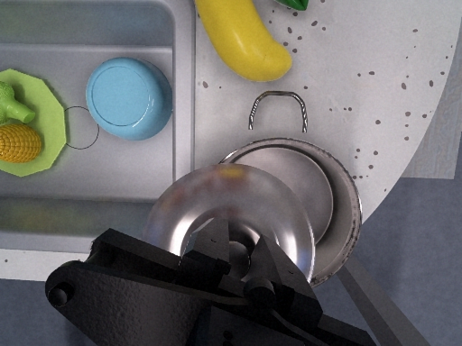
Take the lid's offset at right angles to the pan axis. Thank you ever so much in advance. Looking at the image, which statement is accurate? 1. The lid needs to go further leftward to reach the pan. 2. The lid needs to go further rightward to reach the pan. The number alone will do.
2
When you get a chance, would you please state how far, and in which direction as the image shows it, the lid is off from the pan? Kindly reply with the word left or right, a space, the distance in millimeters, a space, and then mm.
left 29 mm
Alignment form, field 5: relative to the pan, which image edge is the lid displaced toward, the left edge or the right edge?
Left edge
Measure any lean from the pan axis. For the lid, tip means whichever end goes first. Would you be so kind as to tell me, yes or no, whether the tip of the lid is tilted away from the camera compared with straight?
Yes
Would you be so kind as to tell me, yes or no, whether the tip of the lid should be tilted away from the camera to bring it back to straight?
No
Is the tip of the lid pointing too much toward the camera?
No
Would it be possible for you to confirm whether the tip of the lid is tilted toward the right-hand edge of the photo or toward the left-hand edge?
It is tilted toward the left-hand edge.
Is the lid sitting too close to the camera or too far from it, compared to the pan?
Too far
